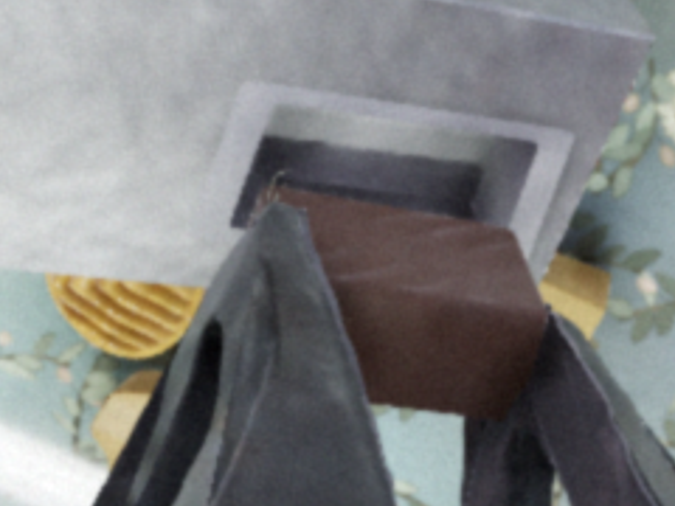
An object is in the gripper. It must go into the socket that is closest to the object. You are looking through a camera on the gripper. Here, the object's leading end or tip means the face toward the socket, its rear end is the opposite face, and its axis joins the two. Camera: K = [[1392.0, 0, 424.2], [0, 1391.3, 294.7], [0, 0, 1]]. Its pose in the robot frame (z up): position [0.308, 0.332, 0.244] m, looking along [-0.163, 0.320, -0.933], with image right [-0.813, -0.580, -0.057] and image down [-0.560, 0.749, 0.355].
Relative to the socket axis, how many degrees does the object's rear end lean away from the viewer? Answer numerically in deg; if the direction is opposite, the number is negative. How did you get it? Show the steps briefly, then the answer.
Leading end at (373, 250)
20 mm back along its center line: (398, 347)
If it were straight, that would be at (410, 359)
The difference has a component of 14.4 px toward the viewer
At about 6.27 px/mm, that's 14.4 / 6.27 = 2.3 mm
Its rear end leans asin(2.3 / 20) = 7° that way, so its leading end points away from the viewer
Answer: -7
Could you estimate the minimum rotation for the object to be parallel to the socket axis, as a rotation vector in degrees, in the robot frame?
[-2, -7, 0]
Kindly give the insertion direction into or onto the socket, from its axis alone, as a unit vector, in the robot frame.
[0.43, -0.11, -0.89]
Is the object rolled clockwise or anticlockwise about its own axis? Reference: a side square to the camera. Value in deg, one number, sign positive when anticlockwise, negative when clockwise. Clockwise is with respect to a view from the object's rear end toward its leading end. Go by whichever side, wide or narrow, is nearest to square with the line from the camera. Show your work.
Across its leading end, its midline runs from (240, 228) to (498, 271)
Square to the camera, that would run from (241, 285) to (504, 216)
So it's rolled about 29° clockwise
Answer: -29
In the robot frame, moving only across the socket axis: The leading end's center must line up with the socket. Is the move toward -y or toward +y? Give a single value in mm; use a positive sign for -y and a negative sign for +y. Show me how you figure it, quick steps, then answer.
Move to the right ≈ 4.8 mm, along [-0.57, -0.80, -0.18]
Move away from the viewer ≈ -0.2 mm, along [-0.69, 0.59, -0.41]
y: 4.8 × -0.8 + -0.2 × 0.59 = -4.0 mm
Answer: 4.0
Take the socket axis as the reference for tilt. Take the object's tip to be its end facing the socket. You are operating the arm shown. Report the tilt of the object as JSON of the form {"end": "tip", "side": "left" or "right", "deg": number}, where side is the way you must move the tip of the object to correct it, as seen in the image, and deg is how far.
{"end": "tip", "side": "left", "deg": 2}
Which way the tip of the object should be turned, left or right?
It should be turned to the left.
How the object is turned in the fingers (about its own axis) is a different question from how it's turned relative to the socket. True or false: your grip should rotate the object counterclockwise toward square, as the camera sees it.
False
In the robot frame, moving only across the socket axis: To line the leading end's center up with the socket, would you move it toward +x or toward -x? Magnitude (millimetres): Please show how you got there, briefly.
Move to the right ≈ 4.8 mm, along [-0.57, -0.80, -0.18]
Move away from the viewer ≈ -0.2 mm, along [-0.69, 0.59, -0.41]
x: 4.8 × -0.57 + -0.2 × -0.69 = -2.6 mm
Answer: -x, 2.6 mm
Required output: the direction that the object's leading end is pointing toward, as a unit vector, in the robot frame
[0.33, -0.07, -0.94]
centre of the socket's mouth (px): (389, 185)
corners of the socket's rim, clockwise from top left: (267, 100), (547, 143), (496, 258), (229, 227)
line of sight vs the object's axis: 34°
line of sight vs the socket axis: 38°
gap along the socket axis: 10.9 mm
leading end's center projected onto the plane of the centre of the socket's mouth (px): (355, 198)
